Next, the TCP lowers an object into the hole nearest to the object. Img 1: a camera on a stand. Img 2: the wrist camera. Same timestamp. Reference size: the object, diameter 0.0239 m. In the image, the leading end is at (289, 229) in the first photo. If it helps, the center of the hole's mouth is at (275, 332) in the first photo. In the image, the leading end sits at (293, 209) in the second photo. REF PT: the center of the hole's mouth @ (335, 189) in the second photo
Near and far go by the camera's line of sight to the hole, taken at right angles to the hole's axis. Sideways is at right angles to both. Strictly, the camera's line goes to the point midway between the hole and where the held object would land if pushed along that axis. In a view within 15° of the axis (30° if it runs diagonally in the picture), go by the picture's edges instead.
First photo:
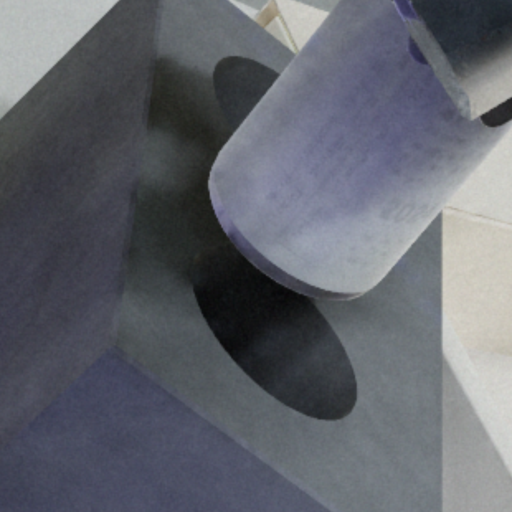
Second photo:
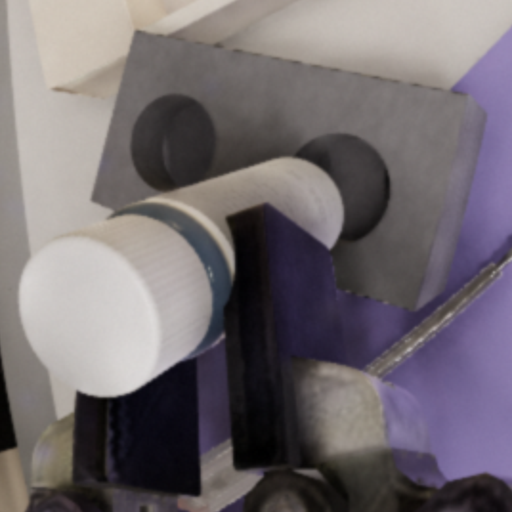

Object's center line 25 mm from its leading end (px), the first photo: (407, 86)
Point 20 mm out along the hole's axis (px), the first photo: (390, 225)
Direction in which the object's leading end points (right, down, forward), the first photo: [-0.57, 0.63, 0.53]
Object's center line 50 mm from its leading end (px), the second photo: (188, 266)
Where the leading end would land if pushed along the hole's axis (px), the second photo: (308, 209)
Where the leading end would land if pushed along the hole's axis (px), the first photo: (237, 278)

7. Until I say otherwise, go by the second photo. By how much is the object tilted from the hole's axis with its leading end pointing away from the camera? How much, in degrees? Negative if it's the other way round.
4

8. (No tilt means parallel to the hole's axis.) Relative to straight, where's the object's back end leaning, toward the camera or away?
It's leaning toward the camera.

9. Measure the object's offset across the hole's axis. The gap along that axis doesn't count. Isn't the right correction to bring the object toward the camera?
Yes

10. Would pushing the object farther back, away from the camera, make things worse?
Yes

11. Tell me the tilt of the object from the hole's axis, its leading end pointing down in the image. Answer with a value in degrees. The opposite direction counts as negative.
-10

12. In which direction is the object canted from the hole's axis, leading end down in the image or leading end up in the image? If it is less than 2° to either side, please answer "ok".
Up

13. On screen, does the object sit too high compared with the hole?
No

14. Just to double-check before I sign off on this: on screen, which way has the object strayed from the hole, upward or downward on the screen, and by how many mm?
Downward, 4.8 mm

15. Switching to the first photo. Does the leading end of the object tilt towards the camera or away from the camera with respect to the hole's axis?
Away
